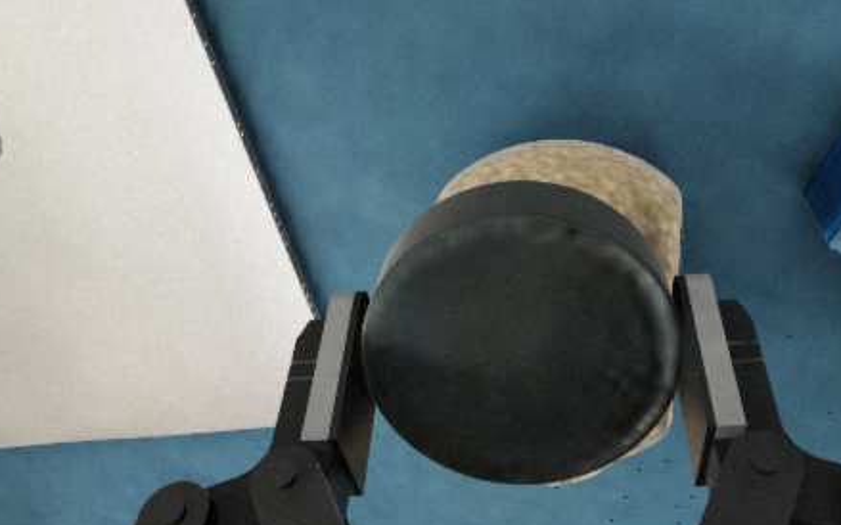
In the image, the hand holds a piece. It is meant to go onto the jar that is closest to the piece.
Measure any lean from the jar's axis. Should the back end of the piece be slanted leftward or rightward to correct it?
It should be slanted leftward.
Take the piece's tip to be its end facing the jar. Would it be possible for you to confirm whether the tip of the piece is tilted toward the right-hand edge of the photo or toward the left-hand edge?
It is tilted toward the left-hand edge.
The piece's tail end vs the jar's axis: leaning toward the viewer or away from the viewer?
toward
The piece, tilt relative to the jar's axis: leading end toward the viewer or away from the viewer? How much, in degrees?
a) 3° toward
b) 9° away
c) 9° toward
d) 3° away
d
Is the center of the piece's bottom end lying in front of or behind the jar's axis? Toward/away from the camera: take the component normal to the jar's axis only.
in front
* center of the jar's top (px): x=527, y=401
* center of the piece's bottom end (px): x=521, y=316
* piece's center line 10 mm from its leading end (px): x=521, y=341
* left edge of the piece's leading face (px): x=378, y=279
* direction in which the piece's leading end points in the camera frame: [0.05, -0.45, 0.89]
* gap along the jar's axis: 8 mm
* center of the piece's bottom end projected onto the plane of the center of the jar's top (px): x=528, y=300
